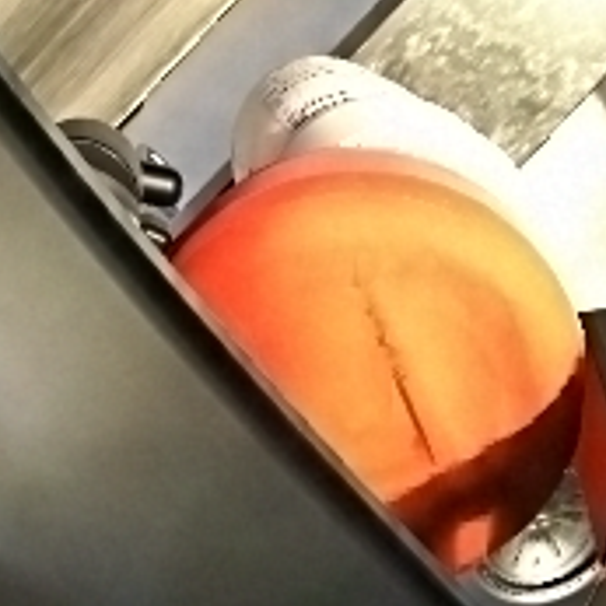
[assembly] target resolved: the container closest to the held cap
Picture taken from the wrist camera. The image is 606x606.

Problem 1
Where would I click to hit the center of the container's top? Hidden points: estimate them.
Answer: [413, 253]

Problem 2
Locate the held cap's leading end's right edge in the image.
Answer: [556, 337]

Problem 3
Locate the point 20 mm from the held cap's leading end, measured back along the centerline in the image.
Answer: [357, 382]

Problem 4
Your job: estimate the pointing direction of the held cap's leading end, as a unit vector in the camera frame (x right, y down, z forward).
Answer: [0.07, -0.10, 0.99]

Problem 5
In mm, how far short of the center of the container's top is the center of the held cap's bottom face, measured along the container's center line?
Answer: 56.3 mm

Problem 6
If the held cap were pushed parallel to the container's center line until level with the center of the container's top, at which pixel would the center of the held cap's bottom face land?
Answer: [312, 252]

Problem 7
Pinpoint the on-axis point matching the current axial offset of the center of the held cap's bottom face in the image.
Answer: [488, 336]

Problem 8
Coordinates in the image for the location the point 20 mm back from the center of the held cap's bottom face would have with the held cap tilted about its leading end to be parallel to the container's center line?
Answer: [384, 383]

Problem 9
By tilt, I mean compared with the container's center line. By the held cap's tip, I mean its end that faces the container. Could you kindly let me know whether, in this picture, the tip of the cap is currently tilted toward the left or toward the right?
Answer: The tip is tilted toward the right.

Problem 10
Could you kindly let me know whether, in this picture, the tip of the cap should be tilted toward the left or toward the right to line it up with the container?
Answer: The tip should be tilted toward the left.

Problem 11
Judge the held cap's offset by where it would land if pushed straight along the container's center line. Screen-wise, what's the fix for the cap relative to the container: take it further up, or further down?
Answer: Take it further down on the screen.

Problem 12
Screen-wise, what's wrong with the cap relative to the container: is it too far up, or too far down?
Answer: It's too far up on the screen.
